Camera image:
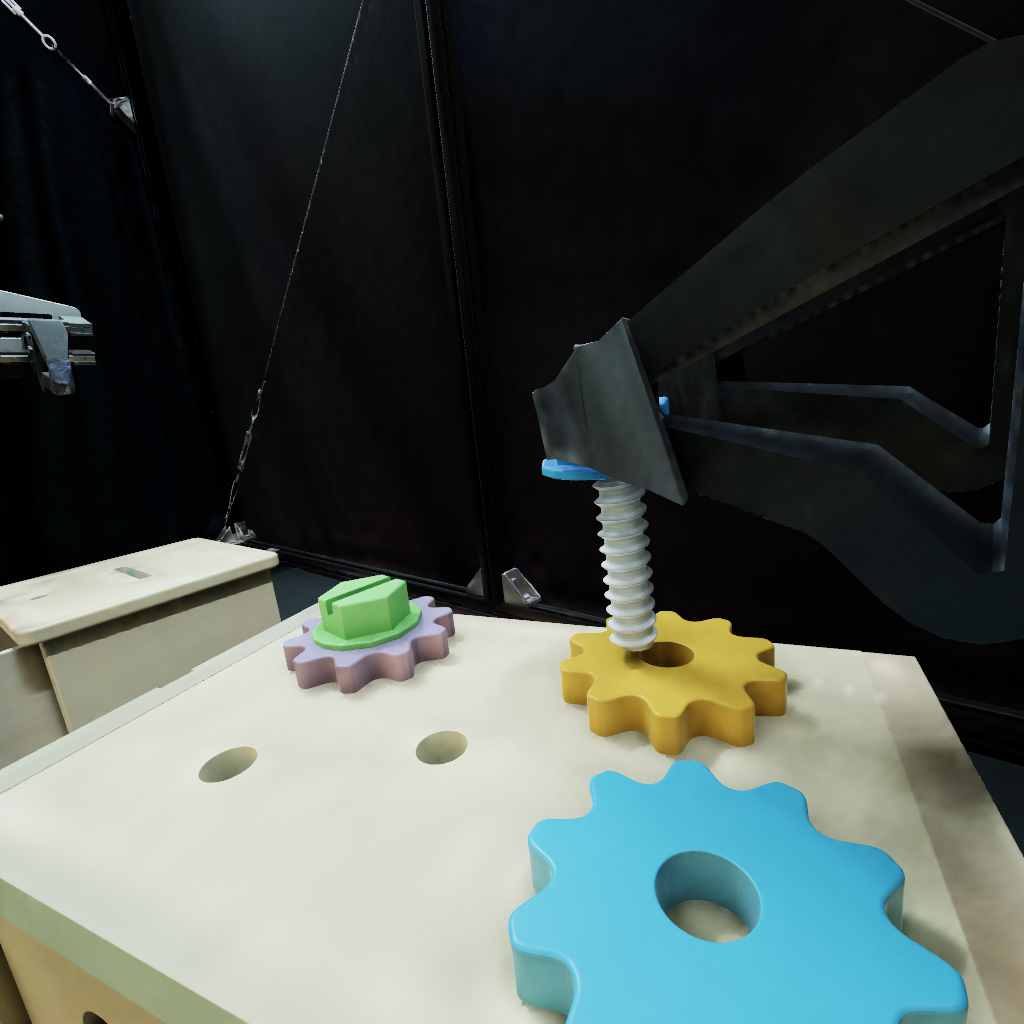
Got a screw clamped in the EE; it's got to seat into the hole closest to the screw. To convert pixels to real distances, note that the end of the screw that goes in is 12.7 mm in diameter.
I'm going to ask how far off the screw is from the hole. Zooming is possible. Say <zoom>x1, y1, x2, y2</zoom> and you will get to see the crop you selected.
<zoom>530, 480, 770, 720</zoom>
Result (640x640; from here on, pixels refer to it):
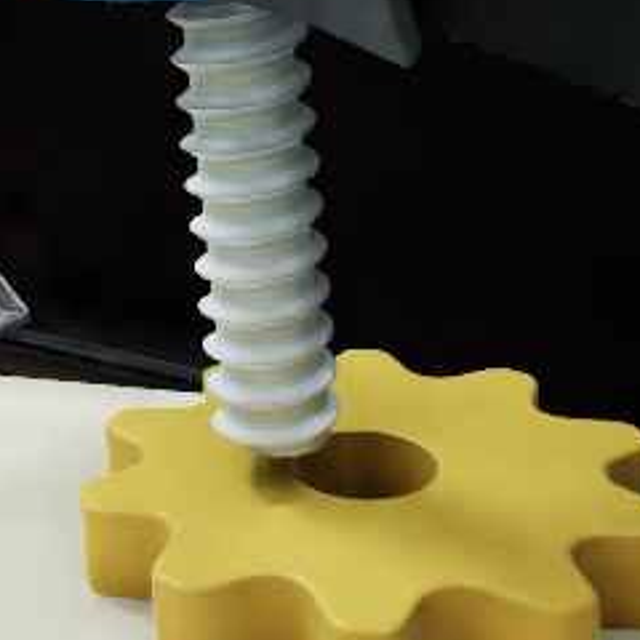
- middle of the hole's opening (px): (362, 463)
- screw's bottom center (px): (270, 433)
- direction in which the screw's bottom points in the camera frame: [0.15, 0.96, 0.25]
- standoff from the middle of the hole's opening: 3.7 mm
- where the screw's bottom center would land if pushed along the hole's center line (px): (272, 469)

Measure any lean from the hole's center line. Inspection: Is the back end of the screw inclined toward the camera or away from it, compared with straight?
The back end is inclined 3° toward the camera.

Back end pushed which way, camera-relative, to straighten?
Away from the camera.

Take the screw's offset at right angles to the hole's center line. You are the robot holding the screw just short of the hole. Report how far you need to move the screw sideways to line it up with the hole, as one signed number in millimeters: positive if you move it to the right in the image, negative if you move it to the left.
+8.3 mm

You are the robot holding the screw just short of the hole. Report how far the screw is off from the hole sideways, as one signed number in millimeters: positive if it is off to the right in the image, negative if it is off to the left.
-8.3 mm

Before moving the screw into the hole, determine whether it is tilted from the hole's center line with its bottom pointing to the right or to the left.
right

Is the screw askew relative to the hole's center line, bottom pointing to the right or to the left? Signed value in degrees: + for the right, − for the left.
+2
